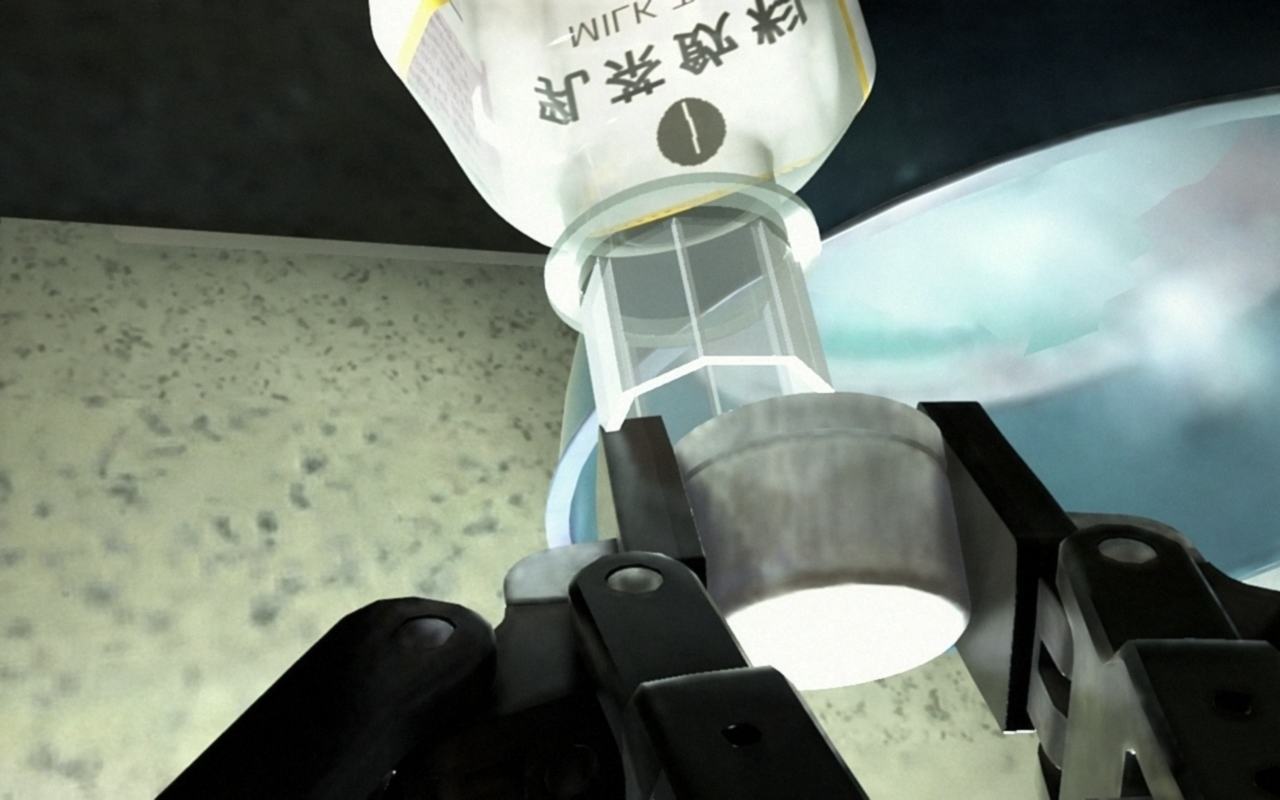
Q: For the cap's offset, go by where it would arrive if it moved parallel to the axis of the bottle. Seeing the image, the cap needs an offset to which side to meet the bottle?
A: The left
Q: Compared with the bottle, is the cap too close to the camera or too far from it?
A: Too far
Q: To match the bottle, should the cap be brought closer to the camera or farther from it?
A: Closer
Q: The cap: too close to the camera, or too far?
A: Too far
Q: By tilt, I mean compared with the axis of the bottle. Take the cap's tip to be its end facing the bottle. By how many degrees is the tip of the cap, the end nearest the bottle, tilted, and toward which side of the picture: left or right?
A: 5° to the right
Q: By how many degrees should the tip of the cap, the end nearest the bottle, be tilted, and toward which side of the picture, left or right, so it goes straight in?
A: 5° to the left
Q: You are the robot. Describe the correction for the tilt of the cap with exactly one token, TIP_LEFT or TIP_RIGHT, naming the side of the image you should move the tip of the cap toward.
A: TIP_LEFT
